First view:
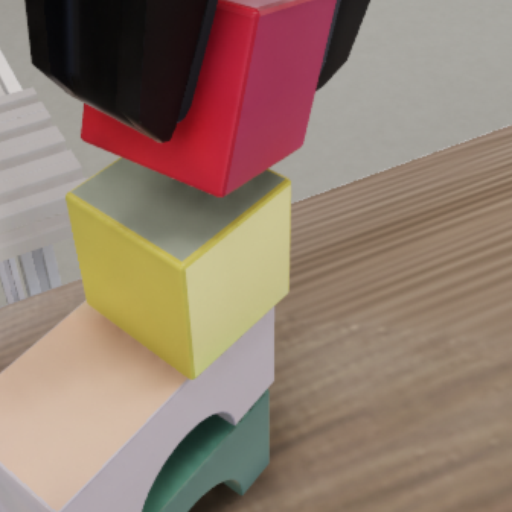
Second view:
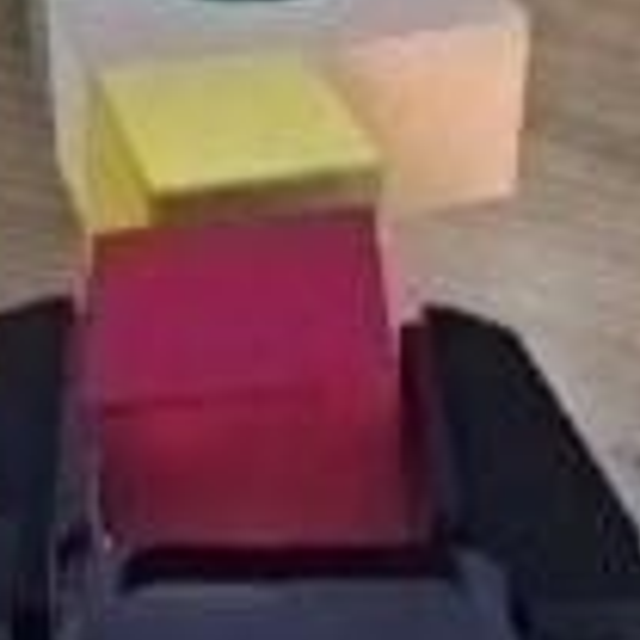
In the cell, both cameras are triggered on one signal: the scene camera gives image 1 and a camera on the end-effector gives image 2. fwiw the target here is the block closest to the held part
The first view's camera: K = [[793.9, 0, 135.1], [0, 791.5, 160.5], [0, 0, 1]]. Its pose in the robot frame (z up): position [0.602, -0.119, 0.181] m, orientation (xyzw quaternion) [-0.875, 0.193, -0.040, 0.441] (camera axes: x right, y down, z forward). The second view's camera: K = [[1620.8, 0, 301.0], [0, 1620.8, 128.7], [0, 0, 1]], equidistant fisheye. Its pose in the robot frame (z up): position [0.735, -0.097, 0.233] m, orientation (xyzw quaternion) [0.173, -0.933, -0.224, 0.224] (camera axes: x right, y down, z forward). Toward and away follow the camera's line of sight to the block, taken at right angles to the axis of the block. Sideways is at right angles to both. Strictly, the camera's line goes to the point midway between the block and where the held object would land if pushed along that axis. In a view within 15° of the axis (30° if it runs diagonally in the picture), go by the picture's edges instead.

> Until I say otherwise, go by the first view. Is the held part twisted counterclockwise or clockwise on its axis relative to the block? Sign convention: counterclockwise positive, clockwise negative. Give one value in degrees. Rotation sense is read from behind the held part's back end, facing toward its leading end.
+10

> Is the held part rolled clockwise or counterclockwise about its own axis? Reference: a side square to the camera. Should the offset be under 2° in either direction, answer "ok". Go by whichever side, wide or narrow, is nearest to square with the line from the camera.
clockwise

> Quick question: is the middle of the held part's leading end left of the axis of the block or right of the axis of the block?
right

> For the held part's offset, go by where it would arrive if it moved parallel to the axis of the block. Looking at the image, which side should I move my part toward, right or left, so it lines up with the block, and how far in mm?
Left, 4 mm

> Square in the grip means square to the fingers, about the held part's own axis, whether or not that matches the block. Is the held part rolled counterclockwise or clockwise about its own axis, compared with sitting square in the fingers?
counterclockwise

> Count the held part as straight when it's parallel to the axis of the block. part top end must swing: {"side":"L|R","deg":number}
{"side":"L","deg":13}

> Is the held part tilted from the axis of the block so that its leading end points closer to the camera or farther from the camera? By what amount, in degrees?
closer, 13°

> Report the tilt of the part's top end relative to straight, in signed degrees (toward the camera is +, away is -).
-13°

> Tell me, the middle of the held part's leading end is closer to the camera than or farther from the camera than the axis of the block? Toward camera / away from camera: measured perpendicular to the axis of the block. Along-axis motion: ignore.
farther
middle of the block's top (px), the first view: (176, 185)
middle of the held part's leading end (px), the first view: (194, 145)
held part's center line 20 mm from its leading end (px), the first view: (213, 36)
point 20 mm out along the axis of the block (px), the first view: (168, 92)
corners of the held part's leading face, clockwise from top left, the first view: (77, 141), (174, 101), (304, 148), (221, 201)
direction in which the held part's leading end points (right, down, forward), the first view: [-0.12, 0.90, 0.42]
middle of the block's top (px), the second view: (266, 285)
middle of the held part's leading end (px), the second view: (248, 319)
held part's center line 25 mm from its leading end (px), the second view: (251, 470)
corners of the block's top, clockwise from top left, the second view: (146, 192), (395, 160), (370, 364), (141, 403)
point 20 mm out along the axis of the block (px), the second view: (326, 391)
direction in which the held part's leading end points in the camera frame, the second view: [-0.04, -0.51, 0.86]
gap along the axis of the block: 7 mm
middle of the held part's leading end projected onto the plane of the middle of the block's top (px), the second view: (229, 284)
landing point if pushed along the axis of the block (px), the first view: (196, 175)

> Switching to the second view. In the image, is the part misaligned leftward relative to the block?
Yes

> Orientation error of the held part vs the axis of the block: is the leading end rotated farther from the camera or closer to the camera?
farther

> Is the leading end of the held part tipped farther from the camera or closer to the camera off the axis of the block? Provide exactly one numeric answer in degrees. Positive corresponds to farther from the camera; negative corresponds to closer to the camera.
+8
